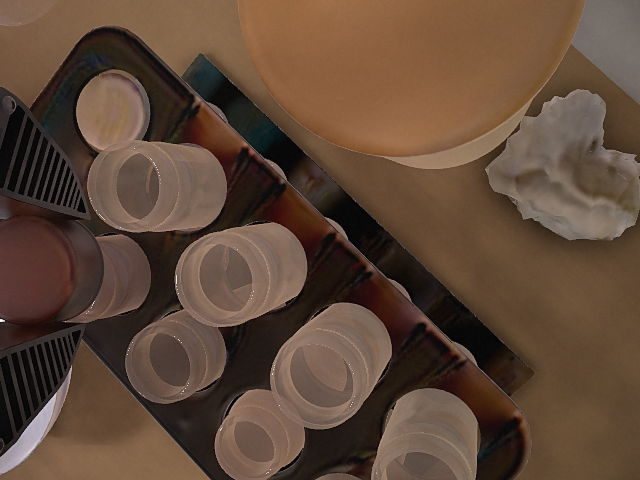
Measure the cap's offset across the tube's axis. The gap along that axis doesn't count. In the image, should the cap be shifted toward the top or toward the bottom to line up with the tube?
Toward the bottom
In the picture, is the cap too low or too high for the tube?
It's too high in the picture.
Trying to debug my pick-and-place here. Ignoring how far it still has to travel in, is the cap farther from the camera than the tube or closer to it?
Closer
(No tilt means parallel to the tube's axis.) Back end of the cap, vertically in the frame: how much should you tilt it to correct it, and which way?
3.6°, down
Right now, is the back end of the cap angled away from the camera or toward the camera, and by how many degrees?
Toward the camera, 8.2 degrees
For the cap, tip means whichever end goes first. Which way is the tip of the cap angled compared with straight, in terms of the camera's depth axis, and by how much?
Away from the camera, 8.2°
